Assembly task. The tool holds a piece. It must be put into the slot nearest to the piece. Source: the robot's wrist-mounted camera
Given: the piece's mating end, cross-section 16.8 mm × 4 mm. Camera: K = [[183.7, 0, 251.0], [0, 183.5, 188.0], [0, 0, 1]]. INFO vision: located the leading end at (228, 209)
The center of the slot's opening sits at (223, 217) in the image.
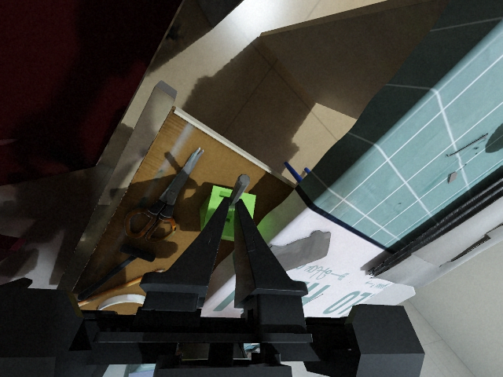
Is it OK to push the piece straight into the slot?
Not yet. Tilt the piece's tail end 3.1 deg right and 4.0 deg up in the image, pivoting on its leading end. Turn it 10.1 deg clockwise, as seen from its tail end. Then slide it straight in.
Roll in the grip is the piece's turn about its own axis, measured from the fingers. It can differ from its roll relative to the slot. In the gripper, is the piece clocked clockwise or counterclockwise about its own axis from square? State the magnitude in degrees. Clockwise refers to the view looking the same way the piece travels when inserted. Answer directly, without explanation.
Counterclockwise, 6.3 deg
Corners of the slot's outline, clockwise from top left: (215, 212), (232, 216), (231, 222), (213, 219)
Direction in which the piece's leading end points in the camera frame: [-0.22, 0.29, 0.93]
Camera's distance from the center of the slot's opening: 21.7 cm
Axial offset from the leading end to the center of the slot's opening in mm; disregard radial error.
Unclear when looking along the axis: probably 20 to 42 mm. A look from the side would settle it.
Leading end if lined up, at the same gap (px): (228, 210)
